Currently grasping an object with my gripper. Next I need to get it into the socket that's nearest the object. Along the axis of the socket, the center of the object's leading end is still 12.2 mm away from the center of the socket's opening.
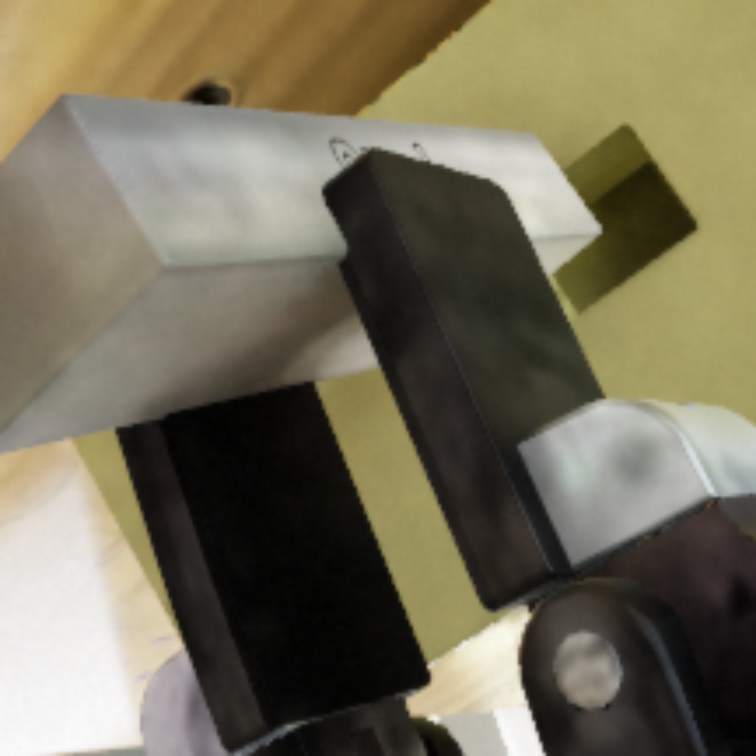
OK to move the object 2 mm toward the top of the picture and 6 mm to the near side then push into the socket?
No. Swing the object's back end 4 deg toward the top of the picture and 4 deg to the near side, pivoting on its leading end. Then make that move, and guide it straight in.

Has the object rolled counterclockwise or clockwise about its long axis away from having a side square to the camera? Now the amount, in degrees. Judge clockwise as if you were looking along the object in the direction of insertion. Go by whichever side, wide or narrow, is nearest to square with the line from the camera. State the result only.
Counterclockwise, 32 deg

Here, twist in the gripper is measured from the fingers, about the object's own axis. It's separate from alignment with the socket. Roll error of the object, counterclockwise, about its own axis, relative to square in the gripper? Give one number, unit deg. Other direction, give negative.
+5

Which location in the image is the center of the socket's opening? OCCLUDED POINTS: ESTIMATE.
(580, 235)

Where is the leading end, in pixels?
(494, 243)

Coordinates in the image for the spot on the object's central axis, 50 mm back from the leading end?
(235, 265)

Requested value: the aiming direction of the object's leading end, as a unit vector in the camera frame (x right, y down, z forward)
[0.45, -0.09, 0.89]

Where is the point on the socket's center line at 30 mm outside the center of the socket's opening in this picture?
(487, 225)

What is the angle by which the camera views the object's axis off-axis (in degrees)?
27 deg

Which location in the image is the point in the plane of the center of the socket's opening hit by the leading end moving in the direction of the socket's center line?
(531, 246)

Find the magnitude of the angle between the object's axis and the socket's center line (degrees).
5 deg
